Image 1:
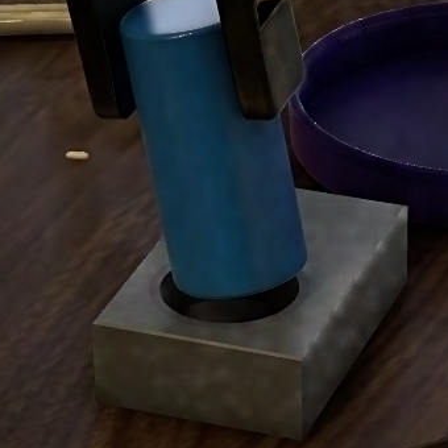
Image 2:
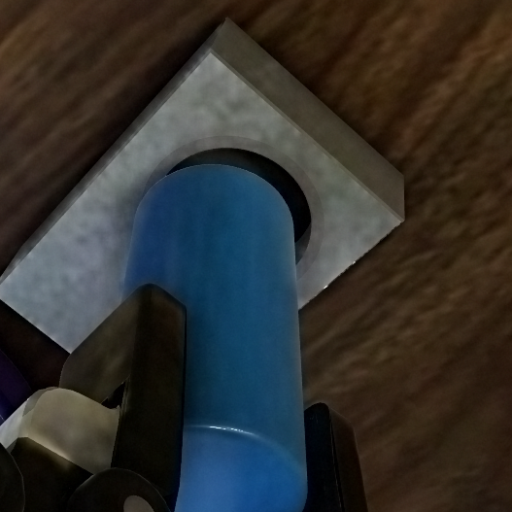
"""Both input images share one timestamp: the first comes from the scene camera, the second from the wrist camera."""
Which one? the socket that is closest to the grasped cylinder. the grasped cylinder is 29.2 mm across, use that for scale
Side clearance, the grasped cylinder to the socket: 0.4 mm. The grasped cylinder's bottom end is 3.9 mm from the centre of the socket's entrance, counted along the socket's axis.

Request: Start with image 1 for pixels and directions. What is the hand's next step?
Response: Swing the grasped cylinder's back end 10° right and 6° toward the camera, pivoting on its leading end. Move the grasped cylinder 2.6 mm left. Then push it straight in.

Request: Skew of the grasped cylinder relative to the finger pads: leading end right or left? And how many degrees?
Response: Right, 2°
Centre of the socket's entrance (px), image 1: (229, 287)
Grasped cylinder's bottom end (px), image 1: (241, 270)
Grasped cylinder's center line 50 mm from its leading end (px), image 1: (196, 54)
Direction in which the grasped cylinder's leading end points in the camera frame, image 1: [0.18, 0.91, 0.38]
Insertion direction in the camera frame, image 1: [0.01, 0.88, 0.48]
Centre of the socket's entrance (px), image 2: (231, 221)
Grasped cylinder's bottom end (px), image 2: (213, 228)
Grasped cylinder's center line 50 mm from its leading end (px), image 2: (202, 439)
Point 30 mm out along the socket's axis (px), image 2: (204, 308)
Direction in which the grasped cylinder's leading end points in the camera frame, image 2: [0.04, -0.61, 0.79]
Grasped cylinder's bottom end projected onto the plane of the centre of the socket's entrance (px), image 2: (217, 218)
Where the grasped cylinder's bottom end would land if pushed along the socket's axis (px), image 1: (241, 286)

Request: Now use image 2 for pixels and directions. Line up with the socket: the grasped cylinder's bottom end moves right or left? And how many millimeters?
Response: Right, 2.7 mm

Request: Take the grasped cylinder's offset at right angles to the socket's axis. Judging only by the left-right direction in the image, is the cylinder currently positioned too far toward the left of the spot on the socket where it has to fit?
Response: Yes

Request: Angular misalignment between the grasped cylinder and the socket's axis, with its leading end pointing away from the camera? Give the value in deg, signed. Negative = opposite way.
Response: -7
